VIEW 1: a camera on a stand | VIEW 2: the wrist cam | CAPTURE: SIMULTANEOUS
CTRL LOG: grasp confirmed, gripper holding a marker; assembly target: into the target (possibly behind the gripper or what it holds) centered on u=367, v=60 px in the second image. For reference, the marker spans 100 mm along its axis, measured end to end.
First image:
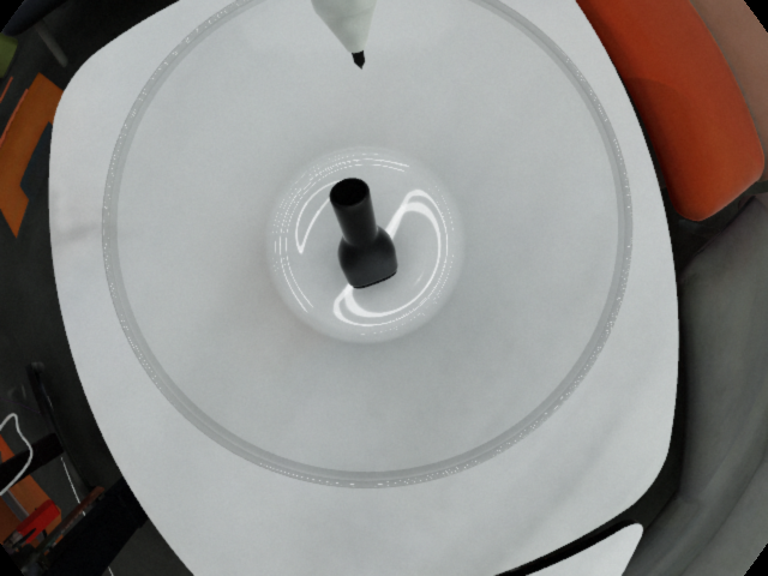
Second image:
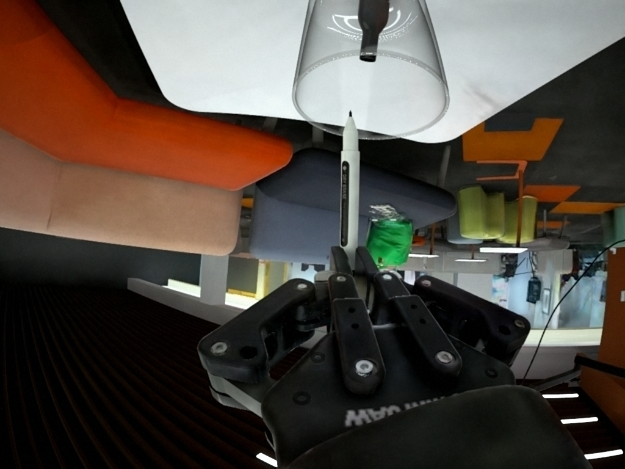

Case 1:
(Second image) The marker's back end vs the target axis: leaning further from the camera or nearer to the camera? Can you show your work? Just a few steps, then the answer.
If it were straight, the marker would be seen about 86° from end-on
It's seen about 73° from end-on
Its back end leans 86 - 73 = 13° nearer to the camera, so its leading end points further from the camera
Final answer: nearer

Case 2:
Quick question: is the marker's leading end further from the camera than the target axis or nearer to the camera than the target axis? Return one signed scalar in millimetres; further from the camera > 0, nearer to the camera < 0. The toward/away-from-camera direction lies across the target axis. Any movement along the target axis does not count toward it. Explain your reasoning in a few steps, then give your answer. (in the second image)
The second image: leading end at (350,109), target at (367,60)
The first image: leading end at (361,69), target at (348,192)
Let g be the gap along the axis, d the offset away from the second image's camera, and s the offset to the right in the second image
s ≈ -6.4 mm
In the second image it looks 31.2 mm out along the axis: 0.97 g + 0.25 d = 31.2
In the first image it looks 19.8 mm out along the axis: 0.68 g + 0.71 d - 0.19 s = 19.8
Solving: g = 33.7 mm, d = -6.1 mm
Final answer: -6.1

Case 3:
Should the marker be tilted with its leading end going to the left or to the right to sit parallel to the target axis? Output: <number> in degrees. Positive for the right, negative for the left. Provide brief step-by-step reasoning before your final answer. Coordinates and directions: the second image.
Leading end at (350,109)
50 mm back along its center line: (350,192)
If it were straight, that would be at (339,189)
The difference has a component of 11.1 px to the right
At about 1.66 px/mm, that's 11.1 / 1.66 = 6.7 mm
Its back end leans asin(6.7 / 50) = 8° that way, so its leading end points to the left
Final answer: 8

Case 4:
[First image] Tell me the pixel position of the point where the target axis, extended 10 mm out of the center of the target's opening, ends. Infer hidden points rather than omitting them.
(340,163)

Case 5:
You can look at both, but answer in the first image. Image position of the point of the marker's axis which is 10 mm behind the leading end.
(350,23)

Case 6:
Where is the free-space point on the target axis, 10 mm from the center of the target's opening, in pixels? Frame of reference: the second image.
(365,75)

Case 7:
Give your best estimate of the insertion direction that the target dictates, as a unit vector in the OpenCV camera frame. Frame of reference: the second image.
[0.11, -0.92, -0.38]

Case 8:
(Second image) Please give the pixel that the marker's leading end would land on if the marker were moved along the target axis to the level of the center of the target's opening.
(357,56)

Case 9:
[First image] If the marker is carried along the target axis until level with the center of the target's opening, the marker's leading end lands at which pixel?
(383,195)

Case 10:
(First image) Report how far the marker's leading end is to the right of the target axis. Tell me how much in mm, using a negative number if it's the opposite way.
8.0

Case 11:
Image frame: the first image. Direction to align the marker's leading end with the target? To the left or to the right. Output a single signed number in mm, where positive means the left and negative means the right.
8.0
